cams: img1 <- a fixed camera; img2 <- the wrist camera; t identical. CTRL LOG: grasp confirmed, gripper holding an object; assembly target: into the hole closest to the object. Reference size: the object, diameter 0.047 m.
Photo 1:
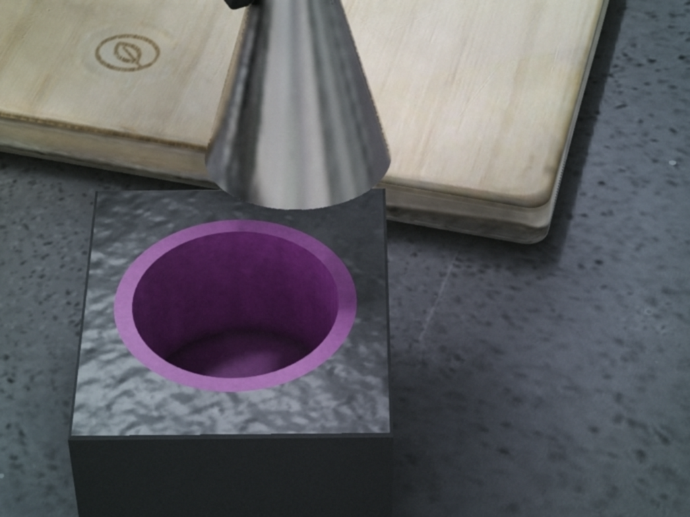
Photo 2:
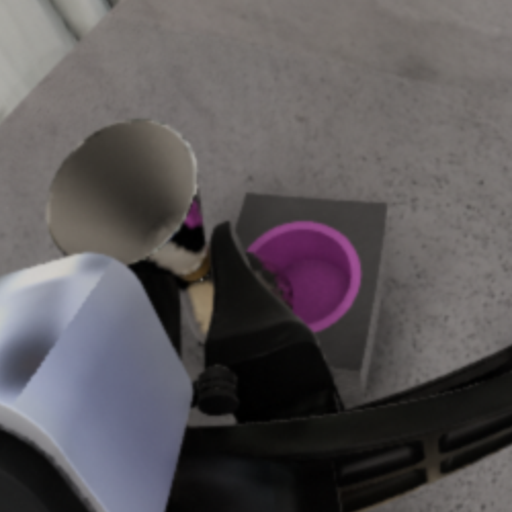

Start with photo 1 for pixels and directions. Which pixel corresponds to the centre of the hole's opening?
(235, 302)
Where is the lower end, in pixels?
(298, 156)
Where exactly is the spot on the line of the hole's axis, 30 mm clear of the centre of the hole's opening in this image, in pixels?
(230, 214)
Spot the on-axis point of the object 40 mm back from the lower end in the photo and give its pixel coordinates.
(294, 18)
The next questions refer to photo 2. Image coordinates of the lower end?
(239, 303)
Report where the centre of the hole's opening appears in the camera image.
(297, 276)
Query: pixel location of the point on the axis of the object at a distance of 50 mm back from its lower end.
(201, 269)
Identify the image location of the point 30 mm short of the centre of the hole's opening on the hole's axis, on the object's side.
(287, 248)
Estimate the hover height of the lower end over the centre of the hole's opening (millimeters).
25.2 mm
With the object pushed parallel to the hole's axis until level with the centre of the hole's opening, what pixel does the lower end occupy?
(251, 321)
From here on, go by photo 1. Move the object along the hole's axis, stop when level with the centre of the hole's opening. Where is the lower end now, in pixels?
(300, 229)
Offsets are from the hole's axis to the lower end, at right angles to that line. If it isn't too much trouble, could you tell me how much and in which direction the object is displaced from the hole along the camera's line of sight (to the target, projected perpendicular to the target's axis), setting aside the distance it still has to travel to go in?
25.7 mm away from the camera
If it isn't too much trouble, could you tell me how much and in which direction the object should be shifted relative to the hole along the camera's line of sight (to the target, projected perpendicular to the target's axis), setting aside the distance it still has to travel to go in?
25.7 mm toward the camera
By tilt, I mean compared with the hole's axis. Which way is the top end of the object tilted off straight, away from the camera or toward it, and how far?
Away from the camera, 7 degrees
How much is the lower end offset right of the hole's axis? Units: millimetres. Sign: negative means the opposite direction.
+17.2
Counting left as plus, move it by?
17.2 mm
